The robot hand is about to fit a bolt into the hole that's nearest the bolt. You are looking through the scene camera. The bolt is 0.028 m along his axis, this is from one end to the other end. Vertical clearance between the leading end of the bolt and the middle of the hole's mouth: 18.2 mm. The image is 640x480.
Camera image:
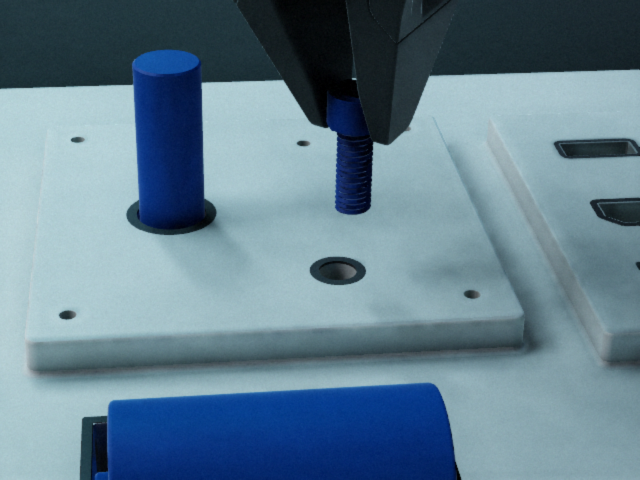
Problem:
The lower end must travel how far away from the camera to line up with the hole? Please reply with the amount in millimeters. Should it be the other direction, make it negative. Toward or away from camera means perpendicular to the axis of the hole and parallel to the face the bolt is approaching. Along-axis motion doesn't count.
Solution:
+2.5
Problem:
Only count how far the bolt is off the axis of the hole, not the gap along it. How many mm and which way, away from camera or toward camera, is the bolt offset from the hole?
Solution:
2.5 mm toward the camera.
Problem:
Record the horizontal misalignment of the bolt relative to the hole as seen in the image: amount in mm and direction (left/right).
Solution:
3.0 mm right
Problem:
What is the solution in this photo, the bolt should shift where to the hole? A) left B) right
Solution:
A
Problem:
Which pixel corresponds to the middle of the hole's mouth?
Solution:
(337, 270)
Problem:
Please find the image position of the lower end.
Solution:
(352, 206)
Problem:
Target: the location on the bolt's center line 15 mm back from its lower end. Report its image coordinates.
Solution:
(354, 146)
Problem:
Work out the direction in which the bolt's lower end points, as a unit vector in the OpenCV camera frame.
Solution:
[-0.02, 0.87, 0.49]
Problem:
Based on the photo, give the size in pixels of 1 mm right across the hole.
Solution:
4.3
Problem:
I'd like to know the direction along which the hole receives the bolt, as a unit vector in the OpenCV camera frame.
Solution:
[-0.02, 0.87, 0.49]
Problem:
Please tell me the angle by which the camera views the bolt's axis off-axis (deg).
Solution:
62.0
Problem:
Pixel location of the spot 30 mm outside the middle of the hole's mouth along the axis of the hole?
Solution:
(341, 154)
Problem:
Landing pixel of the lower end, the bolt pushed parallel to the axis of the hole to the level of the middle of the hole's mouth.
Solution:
(350, 276)
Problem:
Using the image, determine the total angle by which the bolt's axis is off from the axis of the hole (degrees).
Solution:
0.2
